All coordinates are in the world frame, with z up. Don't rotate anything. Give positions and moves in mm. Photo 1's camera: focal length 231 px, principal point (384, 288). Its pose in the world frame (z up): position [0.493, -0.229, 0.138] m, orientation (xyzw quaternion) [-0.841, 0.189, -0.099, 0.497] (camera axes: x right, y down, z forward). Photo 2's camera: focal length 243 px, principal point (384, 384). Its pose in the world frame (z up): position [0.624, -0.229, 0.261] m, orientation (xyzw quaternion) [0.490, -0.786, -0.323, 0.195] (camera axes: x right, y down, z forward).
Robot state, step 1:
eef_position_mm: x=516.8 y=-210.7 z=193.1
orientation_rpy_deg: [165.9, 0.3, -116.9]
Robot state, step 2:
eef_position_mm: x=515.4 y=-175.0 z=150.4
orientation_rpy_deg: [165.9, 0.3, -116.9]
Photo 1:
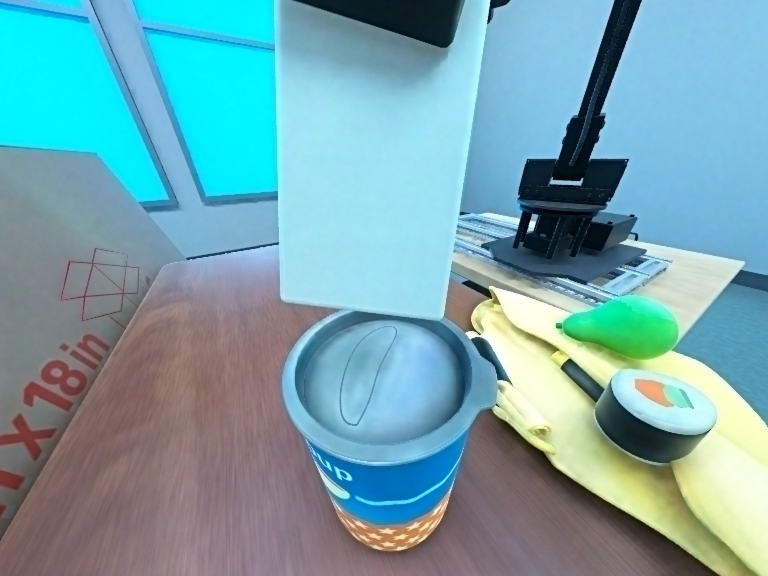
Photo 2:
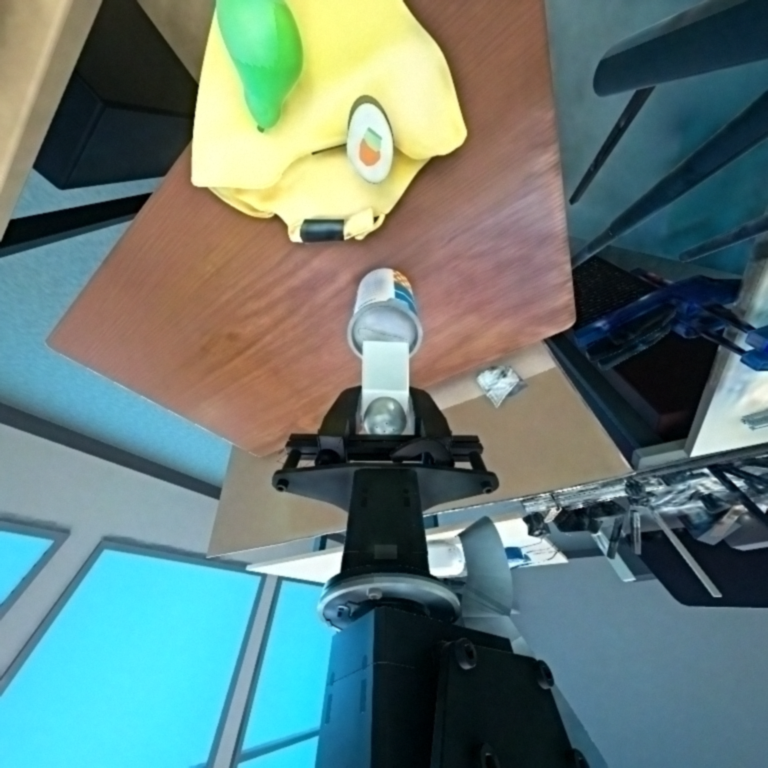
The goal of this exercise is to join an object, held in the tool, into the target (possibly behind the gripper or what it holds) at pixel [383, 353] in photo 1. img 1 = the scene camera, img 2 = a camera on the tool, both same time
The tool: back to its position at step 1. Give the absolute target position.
x=516.8 y=-210.7 z=193.1
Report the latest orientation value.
[165.9, 0.3, -116.9]
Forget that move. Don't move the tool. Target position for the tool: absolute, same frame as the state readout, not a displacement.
x=515.4 y=-175.0 z=150.4
